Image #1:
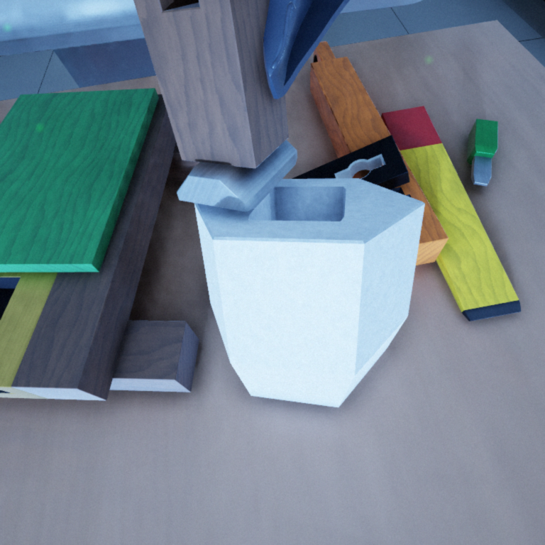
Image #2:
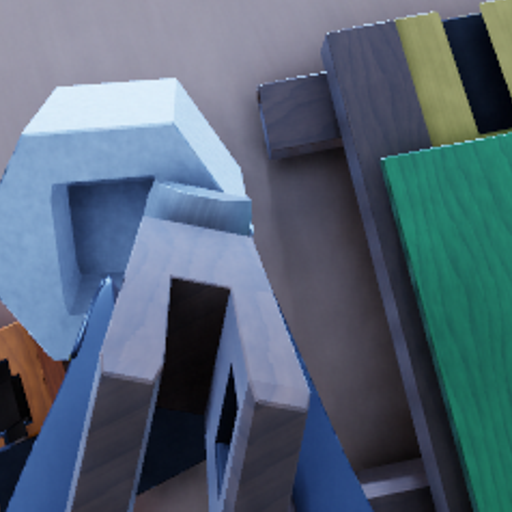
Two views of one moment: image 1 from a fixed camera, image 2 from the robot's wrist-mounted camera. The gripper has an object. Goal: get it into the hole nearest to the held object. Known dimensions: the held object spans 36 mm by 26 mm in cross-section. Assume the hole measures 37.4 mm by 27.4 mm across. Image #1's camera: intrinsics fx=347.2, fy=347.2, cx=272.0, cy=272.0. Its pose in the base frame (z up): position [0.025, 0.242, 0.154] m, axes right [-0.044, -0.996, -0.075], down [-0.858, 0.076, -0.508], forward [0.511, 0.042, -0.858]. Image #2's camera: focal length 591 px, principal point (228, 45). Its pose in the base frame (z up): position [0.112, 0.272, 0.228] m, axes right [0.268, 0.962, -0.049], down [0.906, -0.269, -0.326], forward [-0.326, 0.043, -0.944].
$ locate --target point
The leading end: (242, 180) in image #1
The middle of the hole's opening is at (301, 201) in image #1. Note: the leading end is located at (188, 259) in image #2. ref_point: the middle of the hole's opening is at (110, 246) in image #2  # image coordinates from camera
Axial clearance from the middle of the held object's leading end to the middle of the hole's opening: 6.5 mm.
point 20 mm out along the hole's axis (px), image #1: (300, 134)
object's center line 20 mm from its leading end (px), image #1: (229, 117)
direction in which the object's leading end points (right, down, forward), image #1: [0.12, 0.74, 0.66]
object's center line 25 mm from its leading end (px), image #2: (187, 297)
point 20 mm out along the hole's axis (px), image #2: (99, 295)
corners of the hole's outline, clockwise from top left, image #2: (48, 184), (157, 174), (169, 306), (65, 316)
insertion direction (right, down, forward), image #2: [-0.07, -0.21, 0.98]
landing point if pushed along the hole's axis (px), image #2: (188, 245)
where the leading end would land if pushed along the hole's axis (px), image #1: (243, 199)
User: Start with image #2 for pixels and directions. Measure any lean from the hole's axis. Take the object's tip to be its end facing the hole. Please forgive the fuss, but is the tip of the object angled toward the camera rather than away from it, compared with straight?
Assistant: No
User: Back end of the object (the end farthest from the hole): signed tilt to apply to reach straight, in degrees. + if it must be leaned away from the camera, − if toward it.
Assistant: 14°
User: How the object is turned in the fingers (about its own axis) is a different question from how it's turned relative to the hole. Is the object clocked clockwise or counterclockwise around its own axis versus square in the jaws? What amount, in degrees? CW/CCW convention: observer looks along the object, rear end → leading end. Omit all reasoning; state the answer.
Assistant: 13° clockwise
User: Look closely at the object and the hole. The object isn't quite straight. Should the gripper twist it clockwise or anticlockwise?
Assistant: anticlockwise
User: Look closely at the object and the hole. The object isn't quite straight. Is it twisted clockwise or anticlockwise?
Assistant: clockwise
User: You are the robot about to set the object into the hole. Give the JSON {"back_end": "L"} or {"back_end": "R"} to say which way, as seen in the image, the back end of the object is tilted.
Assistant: {"back_end": "L"}
